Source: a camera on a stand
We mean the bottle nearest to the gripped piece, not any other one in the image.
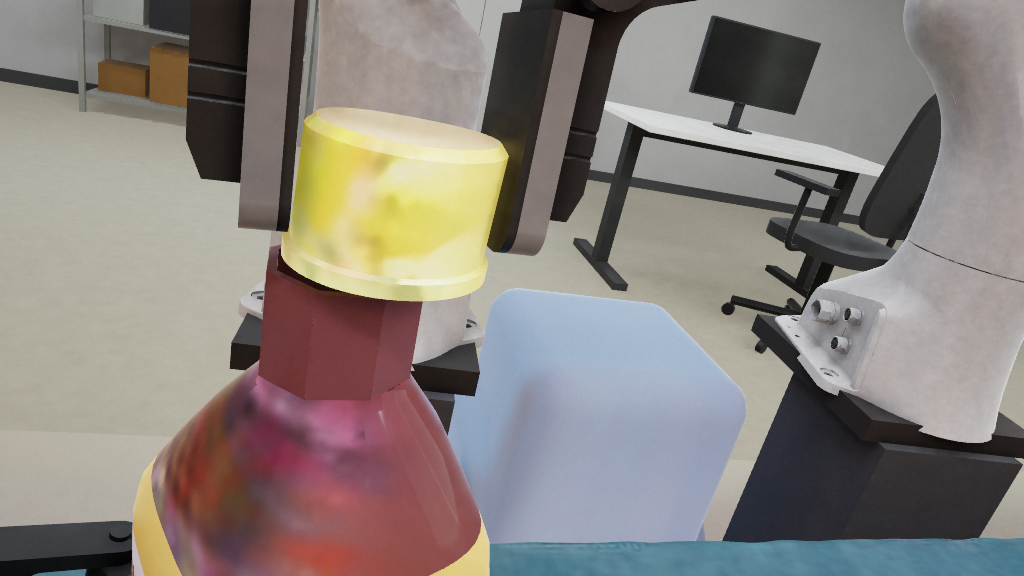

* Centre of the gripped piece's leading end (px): [385, 263]
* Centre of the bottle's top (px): [347, 264]
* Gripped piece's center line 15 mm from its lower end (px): [400, 175]
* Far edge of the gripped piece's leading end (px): [387, 232]
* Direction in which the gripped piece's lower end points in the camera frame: [-0.22, 0.91, 0.35]
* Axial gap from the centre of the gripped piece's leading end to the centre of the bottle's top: 3.3 mm
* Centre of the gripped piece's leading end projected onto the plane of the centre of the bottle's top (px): [383, 281]
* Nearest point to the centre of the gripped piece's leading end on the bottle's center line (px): [349, 247]

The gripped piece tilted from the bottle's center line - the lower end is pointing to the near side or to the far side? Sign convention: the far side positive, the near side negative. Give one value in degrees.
-1

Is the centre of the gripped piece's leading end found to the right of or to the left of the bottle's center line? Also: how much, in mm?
Right, 6.3 mm

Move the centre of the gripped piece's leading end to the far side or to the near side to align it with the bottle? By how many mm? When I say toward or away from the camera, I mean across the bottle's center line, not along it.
Far side, 5.0 mm

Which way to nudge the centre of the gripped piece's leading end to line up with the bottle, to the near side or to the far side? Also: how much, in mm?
Far side, 5.0 mm

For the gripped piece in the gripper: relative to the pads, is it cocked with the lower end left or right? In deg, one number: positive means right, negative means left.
0
